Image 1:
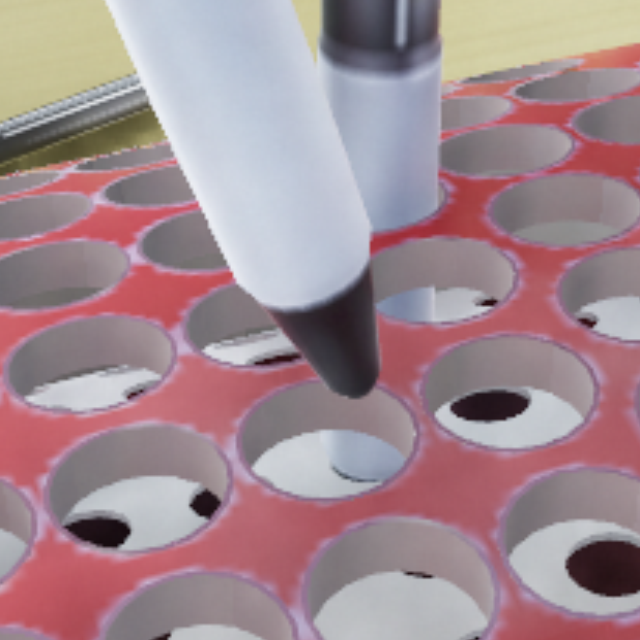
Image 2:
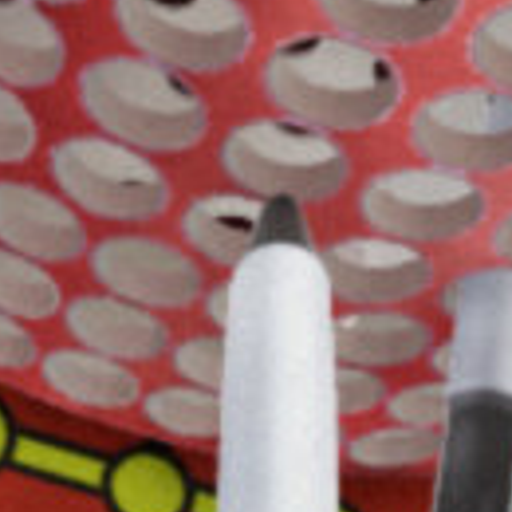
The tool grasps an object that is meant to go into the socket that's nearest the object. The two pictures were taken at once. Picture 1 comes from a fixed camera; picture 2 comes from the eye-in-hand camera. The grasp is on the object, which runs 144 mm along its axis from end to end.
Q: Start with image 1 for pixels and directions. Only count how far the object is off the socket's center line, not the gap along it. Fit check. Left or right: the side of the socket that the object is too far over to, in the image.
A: Right
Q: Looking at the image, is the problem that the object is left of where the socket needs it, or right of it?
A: It's right of it.
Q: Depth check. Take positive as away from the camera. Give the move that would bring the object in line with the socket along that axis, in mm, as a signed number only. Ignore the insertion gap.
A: -2.0
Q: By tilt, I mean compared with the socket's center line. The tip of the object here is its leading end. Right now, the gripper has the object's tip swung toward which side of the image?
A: Right
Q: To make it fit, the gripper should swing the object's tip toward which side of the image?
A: Left
